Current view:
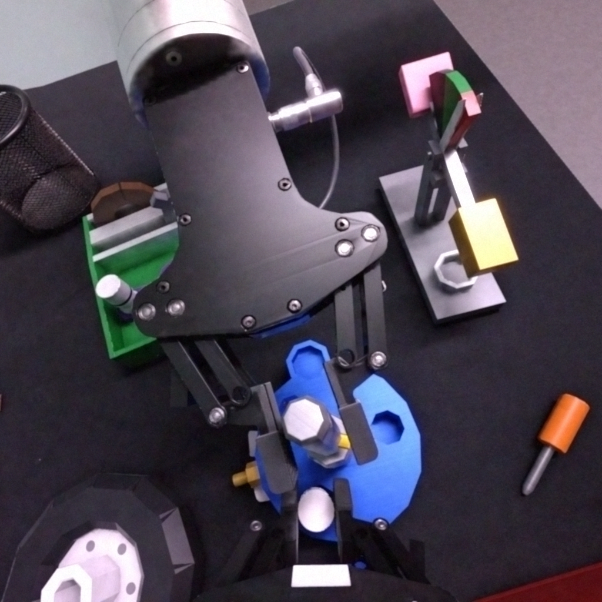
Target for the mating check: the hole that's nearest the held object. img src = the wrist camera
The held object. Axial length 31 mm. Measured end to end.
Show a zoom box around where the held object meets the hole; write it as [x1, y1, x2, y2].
[270, 440, 370, 540]
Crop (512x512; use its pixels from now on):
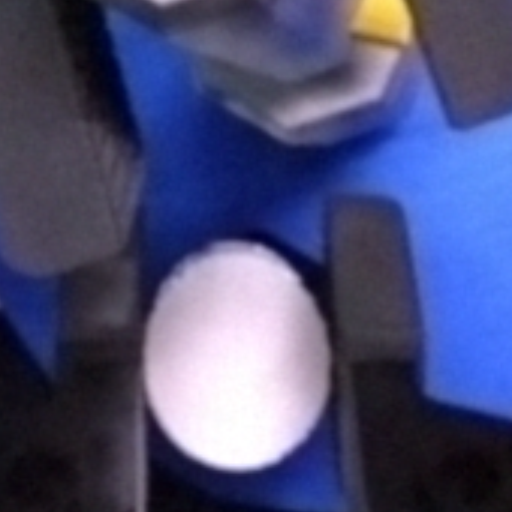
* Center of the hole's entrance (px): [255, 327]
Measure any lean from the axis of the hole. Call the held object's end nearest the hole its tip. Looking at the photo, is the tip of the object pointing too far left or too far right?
It's pointing too far left.
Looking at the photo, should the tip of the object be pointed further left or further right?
It should be pointed further right.
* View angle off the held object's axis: 4°
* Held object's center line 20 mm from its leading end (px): [235, 348]
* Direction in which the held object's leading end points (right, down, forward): [0.03, 0.42, 0.91]
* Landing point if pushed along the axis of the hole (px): [236, 330]
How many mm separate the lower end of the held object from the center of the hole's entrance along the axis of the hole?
Can't tell exactly from nearly end-on: roughly 0 to 20 mm. A look from the side would help.
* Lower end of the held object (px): [233, 332]
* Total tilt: 8°
